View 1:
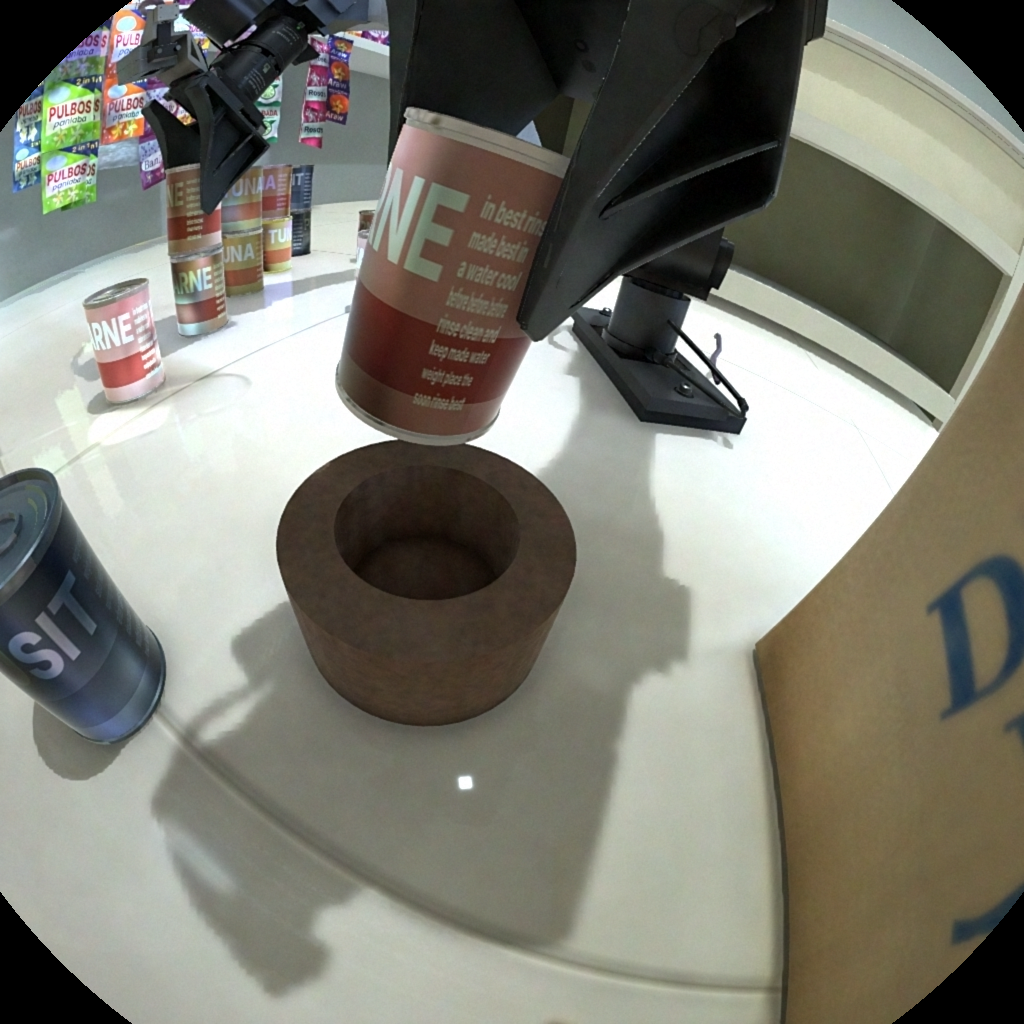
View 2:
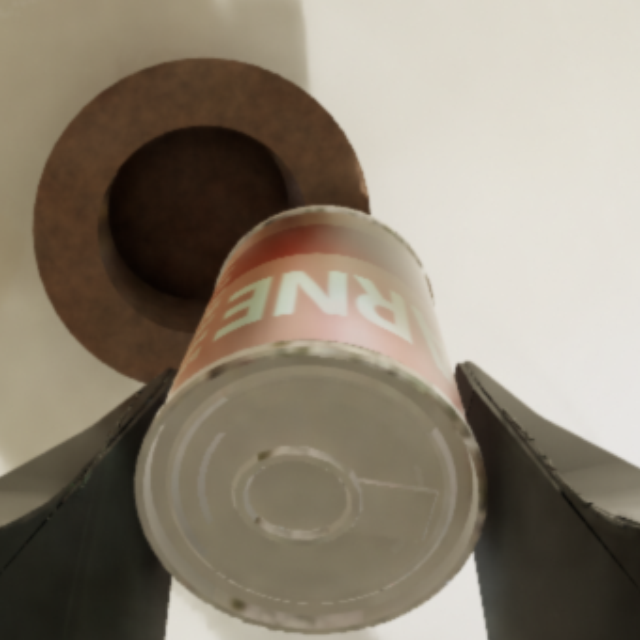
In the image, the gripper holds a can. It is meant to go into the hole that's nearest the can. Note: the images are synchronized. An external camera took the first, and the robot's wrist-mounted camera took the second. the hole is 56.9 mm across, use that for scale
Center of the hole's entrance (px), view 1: (427, 522)
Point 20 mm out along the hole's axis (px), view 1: (430, 470)
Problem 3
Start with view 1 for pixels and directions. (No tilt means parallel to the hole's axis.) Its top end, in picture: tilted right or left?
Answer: right
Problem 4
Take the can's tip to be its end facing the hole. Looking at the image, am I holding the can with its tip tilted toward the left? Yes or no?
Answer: Yes
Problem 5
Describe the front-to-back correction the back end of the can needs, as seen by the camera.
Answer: Leaning away from the camera
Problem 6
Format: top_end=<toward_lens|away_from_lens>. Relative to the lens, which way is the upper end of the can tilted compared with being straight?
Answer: top_end=toward_lens
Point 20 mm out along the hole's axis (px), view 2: (206, 247)
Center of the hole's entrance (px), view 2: (203, 232)
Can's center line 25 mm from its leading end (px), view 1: (441, 319)
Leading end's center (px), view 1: (418, 388)
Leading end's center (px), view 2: (323, 312)
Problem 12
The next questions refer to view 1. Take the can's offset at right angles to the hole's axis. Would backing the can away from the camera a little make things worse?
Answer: Yes
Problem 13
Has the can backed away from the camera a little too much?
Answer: Yes
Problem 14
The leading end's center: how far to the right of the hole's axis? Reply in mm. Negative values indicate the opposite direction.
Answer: -5.2
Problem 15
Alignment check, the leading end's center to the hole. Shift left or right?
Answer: Right
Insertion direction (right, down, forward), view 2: [-0.26, -0.30, 0.92]
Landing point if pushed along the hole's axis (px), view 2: (303, 283)
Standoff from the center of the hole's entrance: 28.8 mm
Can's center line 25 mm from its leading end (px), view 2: (320, 356)
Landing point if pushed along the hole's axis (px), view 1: (414, 460)
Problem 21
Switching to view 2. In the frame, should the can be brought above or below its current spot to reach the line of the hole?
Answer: Above
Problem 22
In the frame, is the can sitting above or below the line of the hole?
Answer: Below
